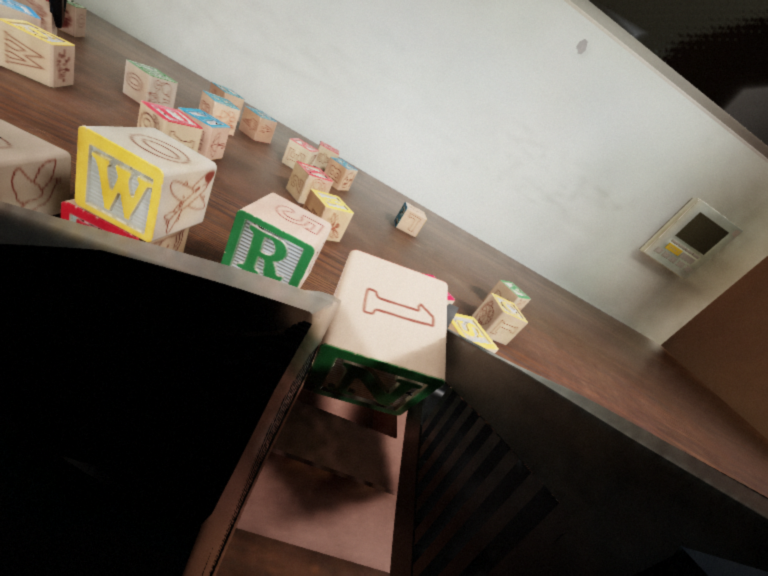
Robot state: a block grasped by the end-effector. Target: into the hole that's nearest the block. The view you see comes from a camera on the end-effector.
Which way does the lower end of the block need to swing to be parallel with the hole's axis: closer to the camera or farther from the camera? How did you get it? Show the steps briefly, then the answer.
If it were straight, the block would be seen about 51° from end-on
It's seen about 29° from end-on
Its tail end leans 51 - 29 = 22° closer to the camera, so its lower end points farther from the camera
Final answer: closer
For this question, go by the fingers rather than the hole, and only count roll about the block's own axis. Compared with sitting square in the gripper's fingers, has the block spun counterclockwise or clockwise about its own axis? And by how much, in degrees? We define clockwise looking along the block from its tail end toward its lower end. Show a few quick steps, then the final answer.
Across its lower end, its midline runs from (317, 343) to (404, 370)
Square in the fingers, that would run from (318, 341) to (404, 372)
So it's rolled about 3° counterclockwise
Final answer: 3° counterclockwise
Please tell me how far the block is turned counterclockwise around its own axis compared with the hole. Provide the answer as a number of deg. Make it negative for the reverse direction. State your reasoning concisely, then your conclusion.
Across its lower end, its midline runs from (317, 343) to (404, 370)
Matched to the hole, that would run from (318, 341) to (404, 372)
So it's rolled about 3° counterclockwise
Final answer: 3
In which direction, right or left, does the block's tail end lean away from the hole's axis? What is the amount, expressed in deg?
0°
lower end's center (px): (362, 357)
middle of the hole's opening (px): (351, 371)
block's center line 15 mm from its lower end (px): (376, 335)
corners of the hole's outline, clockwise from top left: (314, 318), (397, 356), (396, 439), (283, 394)
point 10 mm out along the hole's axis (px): (364, 351)
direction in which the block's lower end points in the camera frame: [-0.33, 0.57, 0.75]
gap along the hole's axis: 8.1 mm
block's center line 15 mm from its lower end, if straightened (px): (384, 323)
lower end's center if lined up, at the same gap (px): (362, 355)
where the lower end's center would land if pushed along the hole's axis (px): (351, 373)
